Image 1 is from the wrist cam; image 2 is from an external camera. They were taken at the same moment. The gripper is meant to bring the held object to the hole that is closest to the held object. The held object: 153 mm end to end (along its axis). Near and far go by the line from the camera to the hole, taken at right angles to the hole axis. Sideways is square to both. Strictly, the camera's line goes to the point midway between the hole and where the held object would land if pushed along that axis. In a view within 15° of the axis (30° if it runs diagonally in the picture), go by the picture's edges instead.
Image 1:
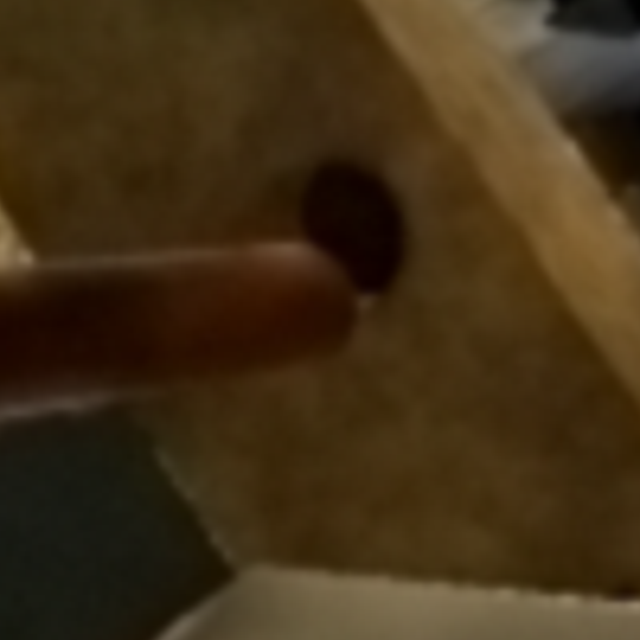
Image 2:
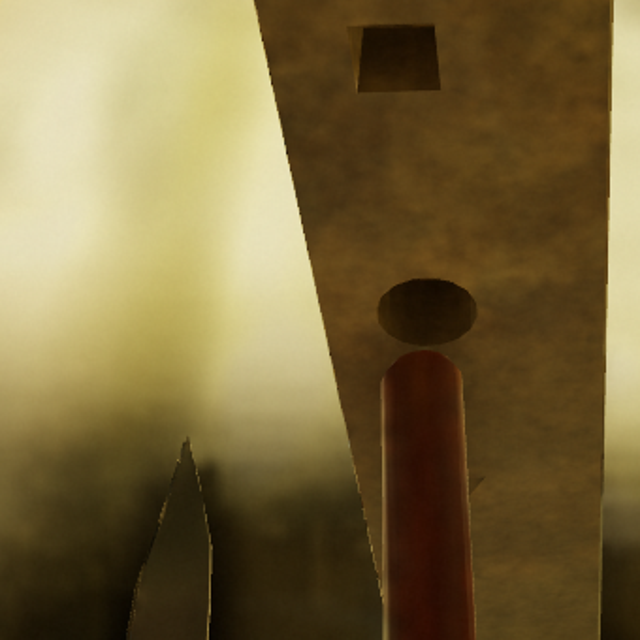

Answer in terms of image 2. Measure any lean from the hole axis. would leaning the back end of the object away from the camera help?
no
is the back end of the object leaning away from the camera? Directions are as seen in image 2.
yes
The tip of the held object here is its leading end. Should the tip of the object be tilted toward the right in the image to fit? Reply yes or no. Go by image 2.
yes
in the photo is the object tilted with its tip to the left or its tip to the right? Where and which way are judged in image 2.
left
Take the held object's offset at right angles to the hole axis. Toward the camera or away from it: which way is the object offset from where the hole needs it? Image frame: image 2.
Toward
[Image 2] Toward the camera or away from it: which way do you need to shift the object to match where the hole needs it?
Away
